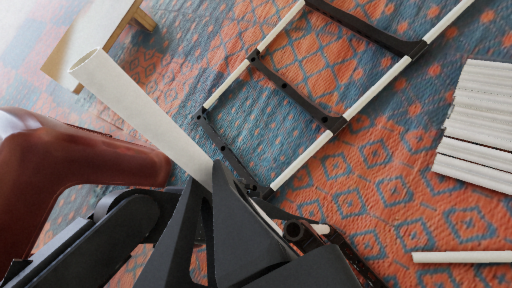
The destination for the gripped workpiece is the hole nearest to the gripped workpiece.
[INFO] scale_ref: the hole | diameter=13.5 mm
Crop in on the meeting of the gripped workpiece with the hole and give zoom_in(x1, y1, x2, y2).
zoom_in(250, 180, 350, 280)
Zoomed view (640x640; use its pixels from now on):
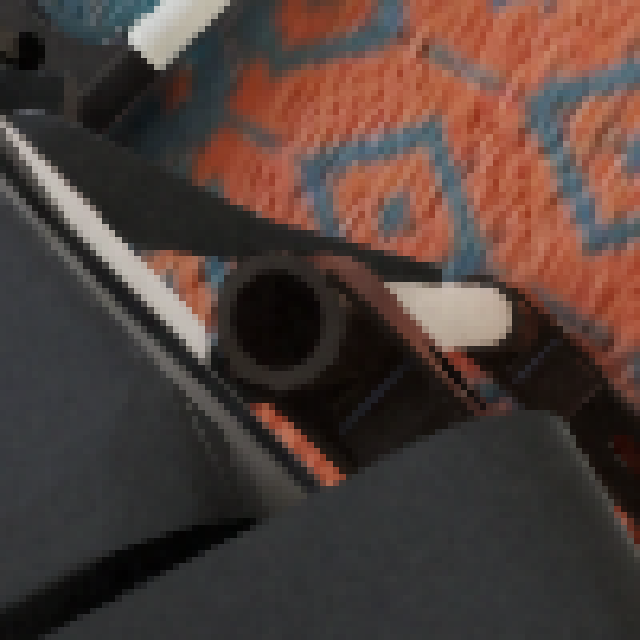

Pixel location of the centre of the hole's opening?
[277, 319]

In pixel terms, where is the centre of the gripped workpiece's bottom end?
[159, 352]

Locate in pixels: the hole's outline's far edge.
[231, 320]

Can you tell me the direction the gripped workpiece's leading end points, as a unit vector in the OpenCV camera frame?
[0.42, 0.60, 0.68]

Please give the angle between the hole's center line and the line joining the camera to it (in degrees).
16.1°

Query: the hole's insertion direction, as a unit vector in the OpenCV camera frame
[0.41, 0.31, 0.86]

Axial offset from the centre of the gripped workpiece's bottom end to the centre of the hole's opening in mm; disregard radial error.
Unclear from this far: roughly 5 to 30 mm. A closer look would help.

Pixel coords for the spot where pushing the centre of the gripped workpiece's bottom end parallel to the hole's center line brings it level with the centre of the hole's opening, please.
[221, 348]

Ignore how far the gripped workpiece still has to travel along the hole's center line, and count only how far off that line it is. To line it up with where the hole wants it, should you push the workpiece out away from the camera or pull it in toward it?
Pull in

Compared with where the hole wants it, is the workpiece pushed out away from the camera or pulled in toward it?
Pushed out

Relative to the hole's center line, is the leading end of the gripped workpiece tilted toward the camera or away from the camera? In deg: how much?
Unclear from this view: probably between 14.0° toward and 43.0° away. A closer look or another angle would help.

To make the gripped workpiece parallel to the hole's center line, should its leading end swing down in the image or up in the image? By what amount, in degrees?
Unclear from this view: somewhere between 57.0° up and 1.0° down. I'd look again from closer, or from another side.
